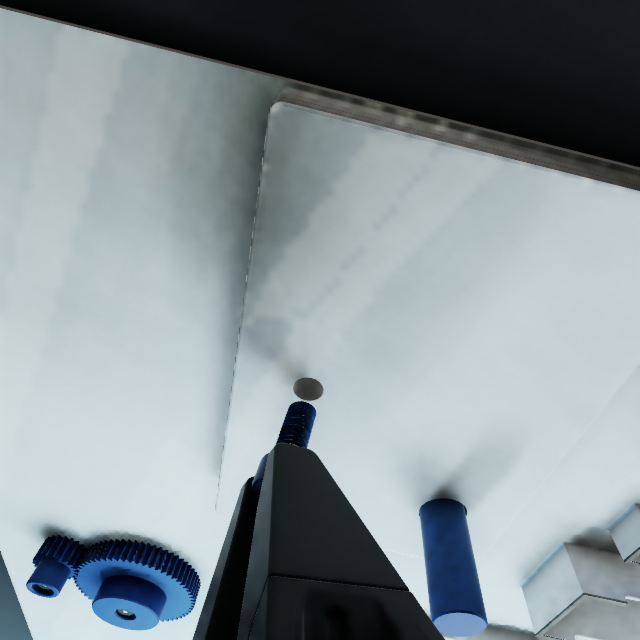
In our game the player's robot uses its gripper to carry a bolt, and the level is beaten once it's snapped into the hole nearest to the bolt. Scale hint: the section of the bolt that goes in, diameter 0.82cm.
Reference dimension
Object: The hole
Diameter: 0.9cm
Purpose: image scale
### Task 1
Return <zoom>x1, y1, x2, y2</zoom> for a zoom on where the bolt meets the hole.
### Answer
<zoom>240, 360, 360, 480</zoom>
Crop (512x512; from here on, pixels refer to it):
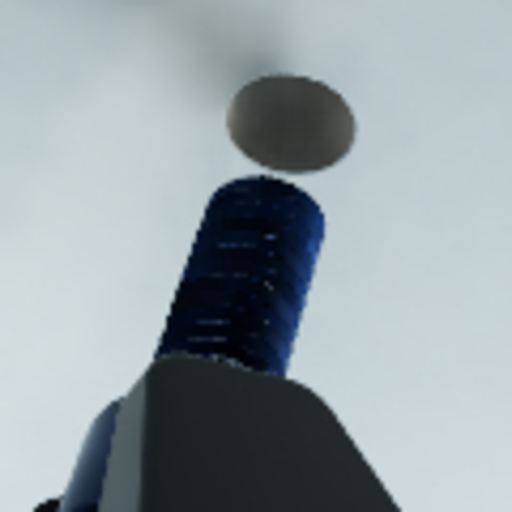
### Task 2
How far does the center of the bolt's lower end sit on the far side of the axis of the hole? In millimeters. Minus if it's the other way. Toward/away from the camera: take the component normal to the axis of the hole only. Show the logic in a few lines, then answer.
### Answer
Leading end at (266, 217), hole at (290, 125)
Gap along the axis ≈ 6.8 mm
Pushed straight in, it lands at (278, 148)
Its miss has a component of 24.1 px away from the camera
Scale that way ≈ 10.55 px/mm
Offset = 24.1 / 10.55 = 2.3 mm
So: 2.3
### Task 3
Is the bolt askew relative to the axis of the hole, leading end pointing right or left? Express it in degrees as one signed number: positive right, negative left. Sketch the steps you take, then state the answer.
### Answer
Leading end at (266, 217)
10 mm back along its center line: (231, 327)
If it were straight, that would be at (246, 330)
The difference has a component of 15.5 px left
At about 15.82 px/mm, that's 15.5 / 15.82 = 1.0 mm
Its tail end leans asin(1.0 / 10) = 6° that way, so its leading end points right
So: 6
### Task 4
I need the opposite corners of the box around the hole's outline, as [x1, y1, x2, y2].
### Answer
[227, 76, 354, 173]
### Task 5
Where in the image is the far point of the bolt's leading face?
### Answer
(259, 259)
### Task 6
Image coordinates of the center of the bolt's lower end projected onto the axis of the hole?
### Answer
(279, 194)
